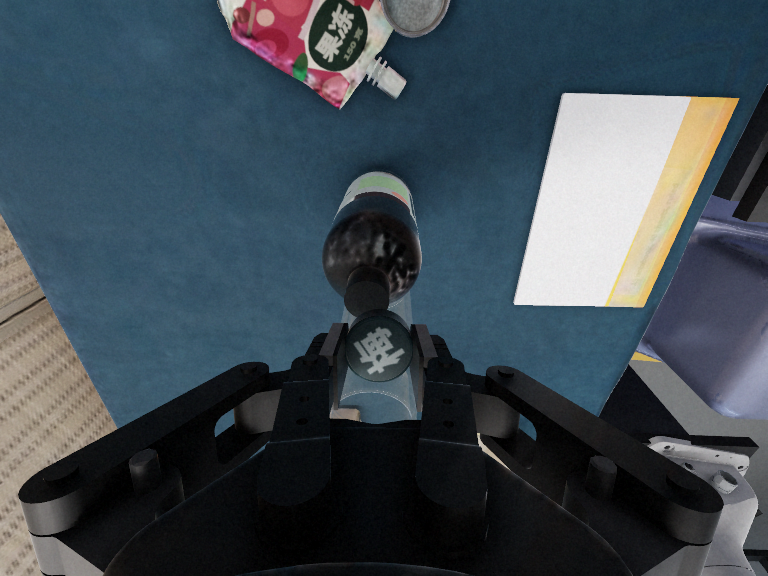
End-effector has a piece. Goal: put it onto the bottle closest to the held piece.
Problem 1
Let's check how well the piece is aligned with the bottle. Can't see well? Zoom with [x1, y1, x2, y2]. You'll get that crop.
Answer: [320, 240, 480, 400]
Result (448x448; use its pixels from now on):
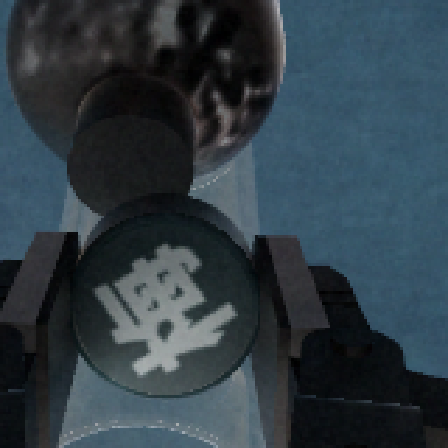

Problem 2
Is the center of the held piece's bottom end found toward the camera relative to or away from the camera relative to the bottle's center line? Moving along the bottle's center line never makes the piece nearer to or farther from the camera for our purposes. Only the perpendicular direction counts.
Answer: away

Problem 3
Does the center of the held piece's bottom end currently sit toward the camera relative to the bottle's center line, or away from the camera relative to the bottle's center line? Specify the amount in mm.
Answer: 3.3 mm away

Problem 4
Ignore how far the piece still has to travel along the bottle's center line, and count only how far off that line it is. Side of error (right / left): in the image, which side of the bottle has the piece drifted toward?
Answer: Right

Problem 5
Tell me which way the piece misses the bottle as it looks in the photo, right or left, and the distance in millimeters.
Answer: Right, 7.8 millimeters

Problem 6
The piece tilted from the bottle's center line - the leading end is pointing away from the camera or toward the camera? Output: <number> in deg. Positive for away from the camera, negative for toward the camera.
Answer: 21

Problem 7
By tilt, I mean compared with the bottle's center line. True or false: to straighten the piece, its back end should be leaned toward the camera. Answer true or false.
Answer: false
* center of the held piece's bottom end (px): [165, 280]
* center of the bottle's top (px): [130, 170]
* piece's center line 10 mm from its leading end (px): [165, 300]
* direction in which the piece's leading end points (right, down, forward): [0.00, -0.16, 0.99]
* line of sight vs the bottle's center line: 33°
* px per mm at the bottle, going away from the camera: 4.5
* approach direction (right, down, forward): [0.02, -0.50, 0.86]
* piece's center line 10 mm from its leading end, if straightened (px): [163, 320]
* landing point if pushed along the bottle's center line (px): [170, 188]
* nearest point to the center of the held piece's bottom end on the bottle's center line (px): [120, 260]
